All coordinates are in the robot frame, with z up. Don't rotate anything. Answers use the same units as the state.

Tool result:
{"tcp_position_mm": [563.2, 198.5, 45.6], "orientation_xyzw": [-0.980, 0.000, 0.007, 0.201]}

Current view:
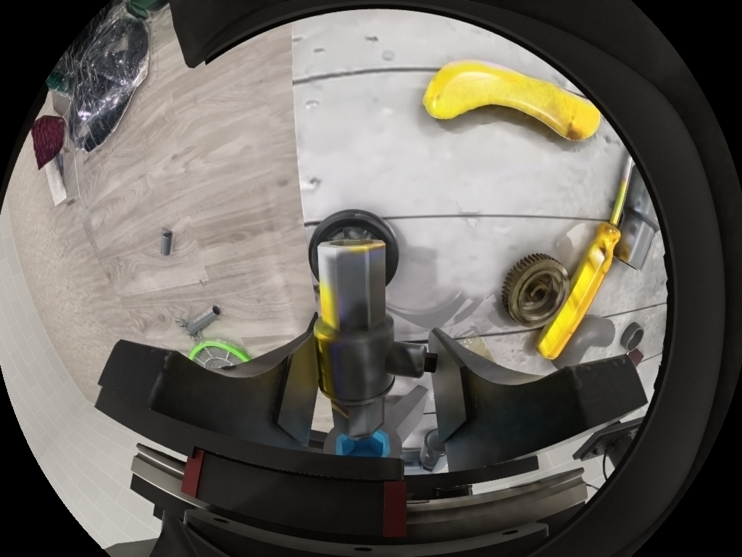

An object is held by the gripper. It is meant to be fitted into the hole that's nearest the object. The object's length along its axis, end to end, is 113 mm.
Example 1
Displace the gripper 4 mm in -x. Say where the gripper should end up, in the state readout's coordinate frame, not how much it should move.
[559.2, 198.5, 45.6]

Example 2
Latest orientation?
[-0.980, 0.000, 0.007, 0.201]
